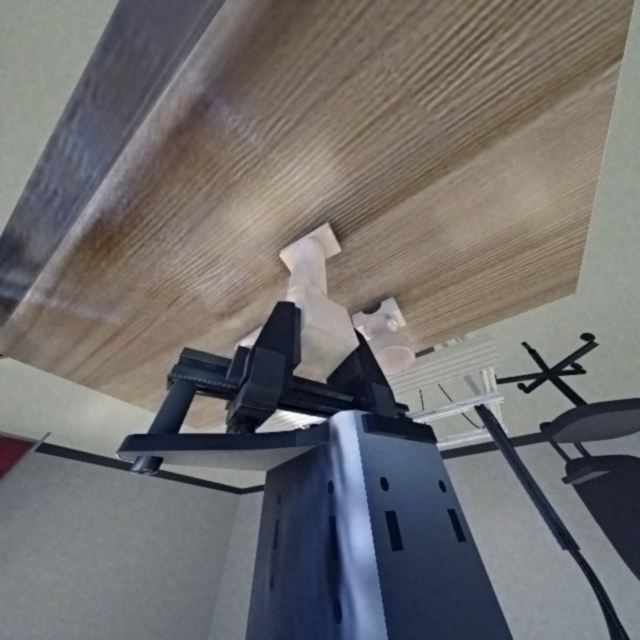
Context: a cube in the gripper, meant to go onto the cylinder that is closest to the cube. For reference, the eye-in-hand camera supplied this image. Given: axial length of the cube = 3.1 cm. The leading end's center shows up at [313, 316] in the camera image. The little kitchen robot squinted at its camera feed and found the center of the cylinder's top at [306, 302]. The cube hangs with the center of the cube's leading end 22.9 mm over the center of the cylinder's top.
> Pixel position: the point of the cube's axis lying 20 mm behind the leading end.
[316, 339]

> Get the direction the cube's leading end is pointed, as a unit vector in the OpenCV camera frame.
[-0.11, -0.62, 0.78]

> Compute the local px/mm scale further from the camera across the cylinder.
1.2

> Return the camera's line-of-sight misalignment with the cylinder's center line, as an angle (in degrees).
35

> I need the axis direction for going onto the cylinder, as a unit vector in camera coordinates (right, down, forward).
[-0.01, -0.64, 0.77]

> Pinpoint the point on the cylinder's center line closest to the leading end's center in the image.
[305, 323]

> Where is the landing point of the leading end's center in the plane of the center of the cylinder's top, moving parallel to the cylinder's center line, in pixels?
[313, 295]

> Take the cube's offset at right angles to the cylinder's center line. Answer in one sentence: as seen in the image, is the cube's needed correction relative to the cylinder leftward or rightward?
Its needed correction is leftward.

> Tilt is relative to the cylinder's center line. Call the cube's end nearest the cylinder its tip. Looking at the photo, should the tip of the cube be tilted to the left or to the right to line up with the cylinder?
To the right.

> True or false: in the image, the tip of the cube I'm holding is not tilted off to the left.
False

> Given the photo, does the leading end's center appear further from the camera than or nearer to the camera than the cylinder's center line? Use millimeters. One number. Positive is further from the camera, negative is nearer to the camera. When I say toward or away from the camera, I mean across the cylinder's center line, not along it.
-5.7

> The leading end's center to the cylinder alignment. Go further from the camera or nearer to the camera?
further
